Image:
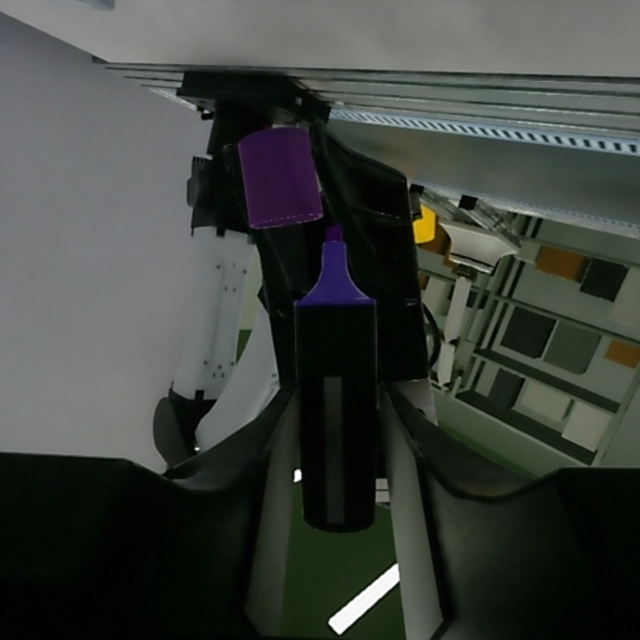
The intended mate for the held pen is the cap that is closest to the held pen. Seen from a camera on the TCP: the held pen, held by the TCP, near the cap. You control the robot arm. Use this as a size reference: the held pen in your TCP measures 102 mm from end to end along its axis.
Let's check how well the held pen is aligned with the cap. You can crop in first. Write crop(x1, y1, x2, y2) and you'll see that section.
crop(130, 80, 450, 400)
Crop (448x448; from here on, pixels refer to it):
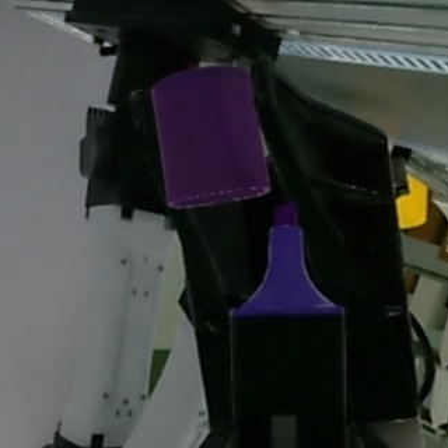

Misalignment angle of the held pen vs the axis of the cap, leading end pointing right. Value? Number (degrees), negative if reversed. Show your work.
Leading end at (285, 202)
50 mm back along its center line: (289, 408)
If it were straight, that would be at (314, 404)
The difference has a component of 26.5 px left
At about 4.1 px/mm, that's 26.5 / 4.1 = 6.5 mm
Its rear end leans asin(6.5 / 50) = 7° that way, so its leading end points right
So: 7

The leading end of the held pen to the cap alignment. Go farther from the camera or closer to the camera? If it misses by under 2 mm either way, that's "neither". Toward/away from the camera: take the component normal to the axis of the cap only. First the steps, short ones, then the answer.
Leading end at (285, 202), cap at (219, 198)
Gap along the axis ≈ 5.2 mm
Pushed straight in, it lands at (282, 180)
Its miss has a component of 7.9 px closer to the camera
Scale that way ≈ 0.67 px/mm
Offset = 7.9 / 0.67 = 11.8 mm
So: farther

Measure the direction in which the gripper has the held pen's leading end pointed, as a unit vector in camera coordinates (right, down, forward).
[-0.02, -1.00, 0.02]

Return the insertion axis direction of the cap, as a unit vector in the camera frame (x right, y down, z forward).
[-0.15, -0.99, -0.07]
